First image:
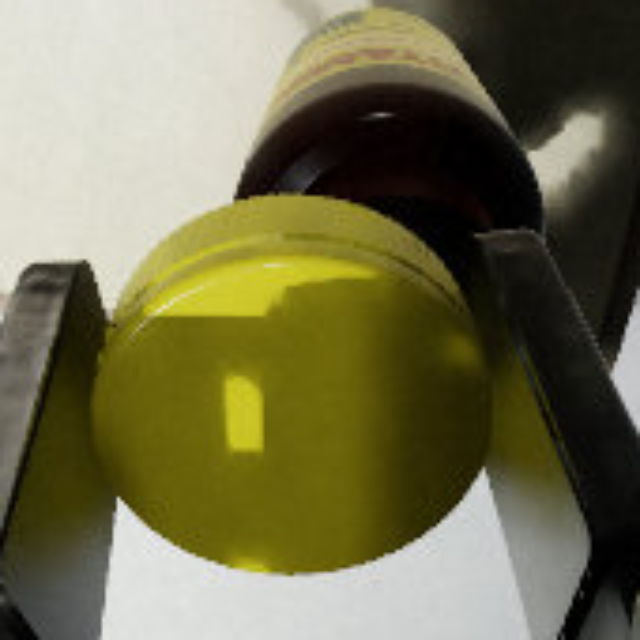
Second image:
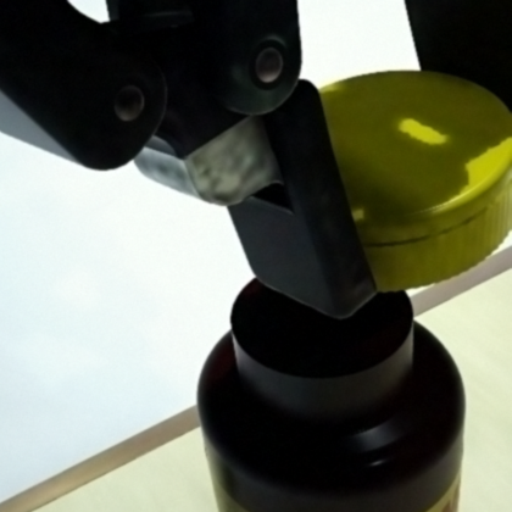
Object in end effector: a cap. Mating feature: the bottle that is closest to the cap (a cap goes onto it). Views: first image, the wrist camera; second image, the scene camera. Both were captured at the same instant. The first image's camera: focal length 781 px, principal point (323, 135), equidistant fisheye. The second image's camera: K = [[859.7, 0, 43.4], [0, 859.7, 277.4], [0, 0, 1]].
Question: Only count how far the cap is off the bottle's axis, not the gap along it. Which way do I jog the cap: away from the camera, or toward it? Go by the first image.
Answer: away
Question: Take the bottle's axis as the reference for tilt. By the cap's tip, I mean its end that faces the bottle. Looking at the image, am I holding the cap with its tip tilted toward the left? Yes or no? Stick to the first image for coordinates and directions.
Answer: Yes
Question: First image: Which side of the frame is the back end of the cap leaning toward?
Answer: Right
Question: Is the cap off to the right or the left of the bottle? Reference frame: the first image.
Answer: It's off to the left.
